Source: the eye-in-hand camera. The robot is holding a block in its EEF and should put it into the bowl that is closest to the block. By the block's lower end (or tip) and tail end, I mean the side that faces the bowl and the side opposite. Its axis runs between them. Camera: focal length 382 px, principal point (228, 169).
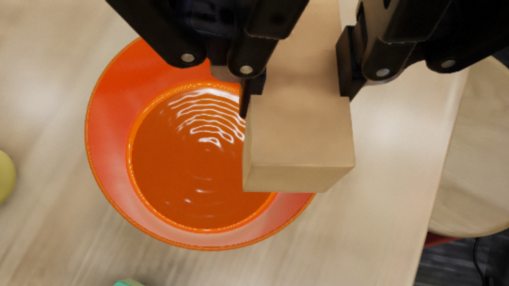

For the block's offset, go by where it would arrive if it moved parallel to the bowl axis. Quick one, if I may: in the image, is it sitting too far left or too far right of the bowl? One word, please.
right
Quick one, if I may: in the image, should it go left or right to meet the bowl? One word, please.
left
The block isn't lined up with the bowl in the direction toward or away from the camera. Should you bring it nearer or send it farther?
Nearer
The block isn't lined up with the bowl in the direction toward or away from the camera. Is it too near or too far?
Too far
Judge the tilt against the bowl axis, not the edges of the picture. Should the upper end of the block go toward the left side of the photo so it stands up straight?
No
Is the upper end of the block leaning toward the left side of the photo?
Yes
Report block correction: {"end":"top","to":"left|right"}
{"end":"top","to":"right"}
